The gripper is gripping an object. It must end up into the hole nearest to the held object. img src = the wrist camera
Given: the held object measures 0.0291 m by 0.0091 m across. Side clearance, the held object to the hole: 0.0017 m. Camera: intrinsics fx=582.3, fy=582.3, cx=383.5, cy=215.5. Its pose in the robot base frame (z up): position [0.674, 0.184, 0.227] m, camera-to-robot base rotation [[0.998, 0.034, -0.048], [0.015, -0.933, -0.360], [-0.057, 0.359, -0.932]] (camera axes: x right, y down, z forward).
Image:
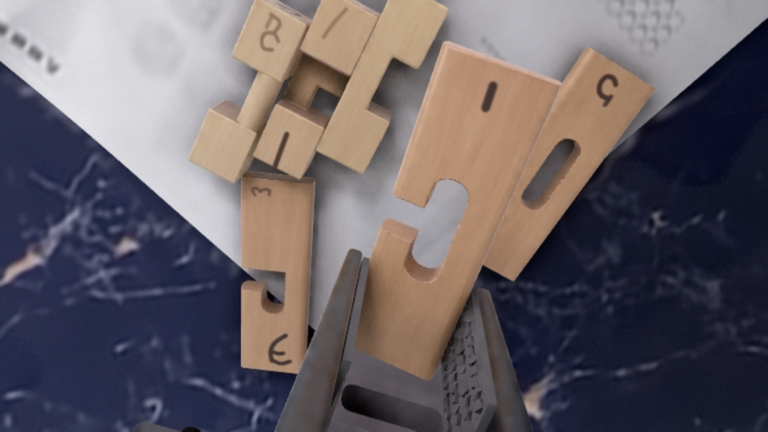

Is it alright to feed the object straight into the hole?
Not yet. Swing the object's tail end 4 deg further from the camera, pivoting on its leading end. Turn it 12 deg anticlockwise, as seen from its tail end. Move the object 7 mm to the right and 2 mm nearer to the camera. Then slide it straight in.

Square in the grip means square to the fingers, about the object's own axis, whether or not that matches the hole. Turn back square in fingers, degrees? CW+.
-12°

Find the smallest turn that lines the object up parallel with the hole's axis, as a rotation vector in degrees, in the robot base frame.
[-4, 1, 0]

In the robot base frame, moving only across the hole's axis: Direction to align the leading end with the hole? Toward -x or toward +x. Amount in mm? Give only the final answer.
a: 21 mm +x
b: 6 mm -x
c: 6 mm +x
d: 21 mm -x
c

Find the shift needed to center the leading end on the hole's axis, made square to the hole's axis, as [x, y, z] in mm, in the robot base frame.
[6.3, -1.9, 3.1]

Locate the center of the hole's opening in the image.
(392, 409)

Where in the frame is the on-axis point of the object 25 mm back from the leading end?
(414, 287)

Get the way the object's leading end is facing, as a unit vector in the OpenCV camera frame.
[-0.29, 0.86, 0.43]

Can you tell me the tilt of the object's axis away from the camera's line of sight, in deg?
52

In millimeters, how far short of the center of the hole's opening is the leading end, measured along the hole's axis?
17 mm

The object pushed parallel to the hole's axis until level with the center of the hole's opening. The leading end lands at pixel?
(372, 397)
